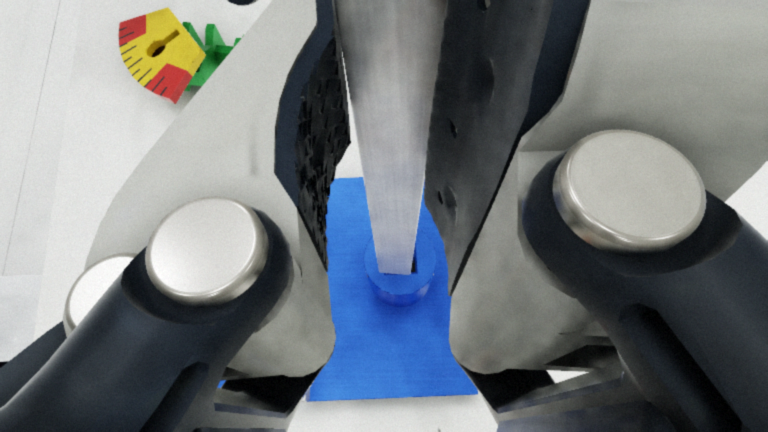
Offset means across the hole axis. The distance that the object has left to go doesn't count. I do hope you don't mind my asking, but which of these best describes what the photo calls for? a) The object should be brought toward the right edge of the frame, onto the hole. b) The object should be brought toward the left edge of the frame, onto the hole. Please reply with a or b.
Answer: a

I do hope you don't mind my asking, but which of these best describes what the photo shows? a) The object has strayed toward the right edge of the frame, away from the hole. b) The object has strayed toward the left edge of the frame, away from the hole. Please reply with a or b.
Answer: b

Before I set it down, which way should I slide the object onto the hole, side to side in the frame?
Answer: Right

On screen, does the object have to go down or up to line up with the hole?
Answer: Up

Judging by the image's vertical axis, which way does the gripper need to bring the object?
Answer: Up

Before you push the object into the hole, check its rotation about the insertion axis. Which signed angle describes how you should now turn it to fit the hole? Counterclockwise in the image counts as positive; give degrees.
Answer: +7°

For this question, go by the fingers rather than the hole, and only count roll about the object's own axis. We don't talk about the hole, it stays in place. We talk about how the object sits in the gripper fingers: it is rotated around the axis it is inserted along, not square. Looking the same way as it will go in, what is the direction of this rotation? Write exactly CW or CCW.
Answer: CW

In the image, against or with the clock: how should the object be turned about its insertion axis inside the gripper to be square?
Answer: against the clock

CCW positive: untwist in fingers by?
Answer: +6°
